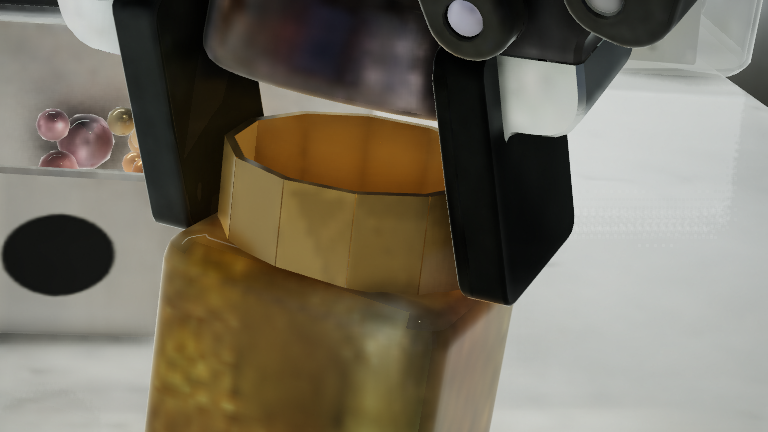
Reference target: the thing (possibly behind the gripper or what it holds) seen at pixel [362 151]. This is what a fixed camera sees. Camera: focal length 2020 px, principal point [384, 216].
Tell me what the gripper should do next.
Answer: Tilt the gripped cap's top 5 degrees left and 9 degrees towards the camera, pivoting on its leading end. Move the gripped cap 0.8 mm right and 3.3 mm away from the camera. Then slide it straight on.

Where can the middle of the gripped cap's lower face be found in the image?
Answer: [363, 93]

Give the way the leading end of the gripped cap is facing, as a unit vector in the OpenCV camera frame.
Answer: [-0.20, 0.97, 0.16]

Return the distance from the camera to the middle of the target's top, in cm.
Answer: 28.5 cm

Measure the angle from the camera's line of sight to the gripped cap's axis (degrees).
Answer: 84 degrees

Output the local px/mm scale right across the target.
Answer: 7.1

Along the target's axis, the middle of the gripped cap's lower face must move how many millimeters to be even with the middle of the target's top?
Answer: 9.3 mm

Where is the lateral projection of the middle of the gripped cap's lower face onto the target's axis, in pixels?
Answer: [369, 87]

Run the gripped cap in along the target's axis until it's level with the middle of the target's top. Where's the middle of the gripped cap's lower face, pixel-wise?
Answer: [355, 157]

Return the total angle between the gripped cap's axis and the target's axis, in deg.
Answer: 11 degrees
